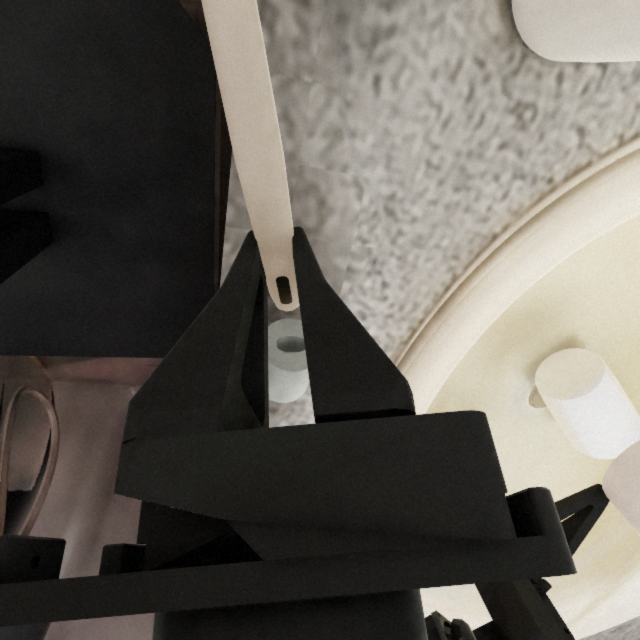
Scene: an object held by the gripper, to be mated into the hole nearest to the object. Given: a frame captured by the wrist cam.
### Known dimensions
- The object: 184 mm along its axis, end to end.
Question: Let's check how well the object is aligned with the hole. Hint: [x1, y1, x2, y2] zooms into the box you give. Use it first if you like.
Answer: [220, 230, 360, 370]
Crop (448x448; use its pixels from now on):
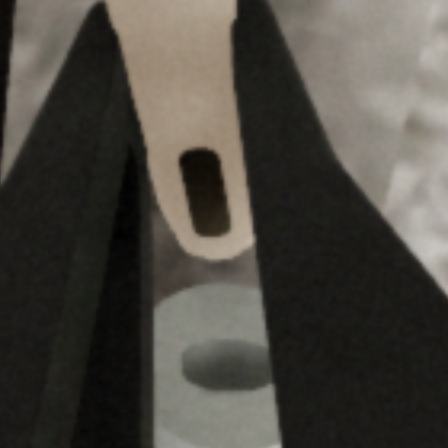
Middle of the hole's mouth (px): (229, 365)
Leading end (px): (220, 249)
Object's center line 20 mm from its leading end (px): (202, 155)
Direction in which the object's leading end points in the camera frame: [0.04, 0.51, 0.86]
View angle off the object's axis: 33°
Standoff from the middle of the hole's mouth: 2.51 cm
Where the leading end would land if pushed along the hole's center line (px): (197, 347)
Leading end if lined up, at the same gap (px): (256, 268)
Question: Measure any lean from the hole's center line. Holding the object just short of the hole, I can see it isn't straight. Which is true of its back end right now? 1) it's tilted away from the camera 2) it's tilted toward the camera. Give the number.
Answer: 2
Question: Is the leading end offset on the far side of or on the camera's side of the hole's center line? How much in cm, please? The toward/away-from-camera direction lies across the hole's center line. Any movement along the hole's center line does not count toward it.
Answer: 0.15 cm to the far side
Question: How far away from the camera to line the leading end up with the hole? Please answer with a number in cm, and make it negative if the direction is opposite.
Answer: -0.15
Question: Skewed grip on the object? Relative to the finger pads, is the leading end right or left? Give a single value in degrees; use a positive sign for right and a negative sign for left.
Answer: 0
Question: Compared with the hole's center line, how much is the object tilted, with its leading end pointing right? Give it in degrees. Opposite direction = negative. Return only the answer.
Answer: 13
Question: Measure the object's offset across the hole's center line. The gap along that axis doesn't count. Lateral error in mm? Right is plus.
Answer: -5.1 mm
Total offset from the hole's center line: 0.53 cm
